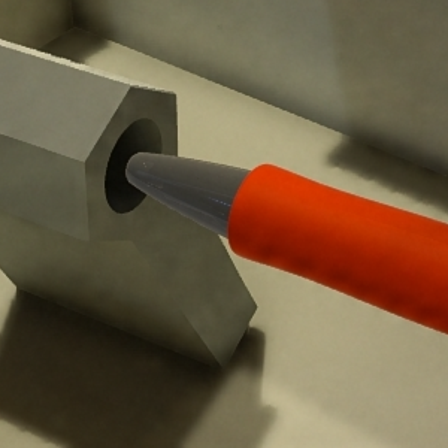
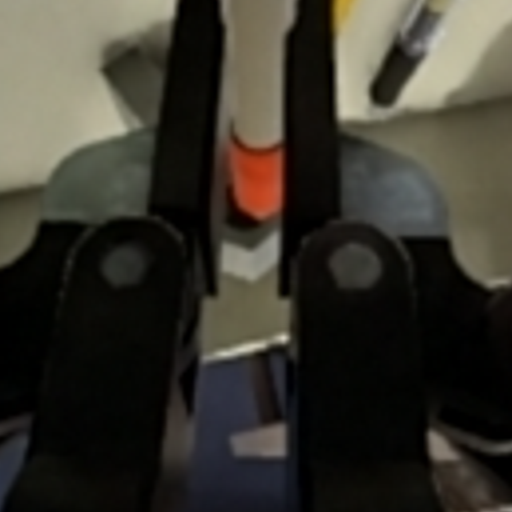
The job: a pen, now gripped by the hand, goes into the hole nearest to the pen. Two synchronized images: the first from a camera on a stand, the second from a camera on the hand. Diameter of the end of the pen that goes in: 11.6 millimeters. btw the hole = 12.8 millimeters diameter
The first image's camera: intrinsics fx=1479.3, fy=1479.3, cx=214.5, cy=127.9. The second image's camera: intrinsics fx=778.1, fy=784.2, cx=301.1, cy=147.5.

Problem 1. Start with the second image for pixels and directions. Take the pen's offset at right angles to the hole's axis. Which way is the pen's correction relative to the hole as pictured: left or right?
Left
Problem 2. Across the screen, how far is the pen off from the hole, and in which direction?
4 mm to the right
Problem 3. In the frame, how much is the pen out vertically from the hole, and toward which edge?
2 mm, toward the bottom edge
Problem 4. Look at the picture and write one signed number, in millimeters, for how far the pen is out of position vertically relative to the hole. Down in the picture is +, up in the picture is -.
+2 mm
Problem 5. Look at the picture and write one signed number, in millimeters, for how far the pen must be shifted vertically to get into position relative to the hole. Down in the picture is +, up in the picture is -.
-2 mm
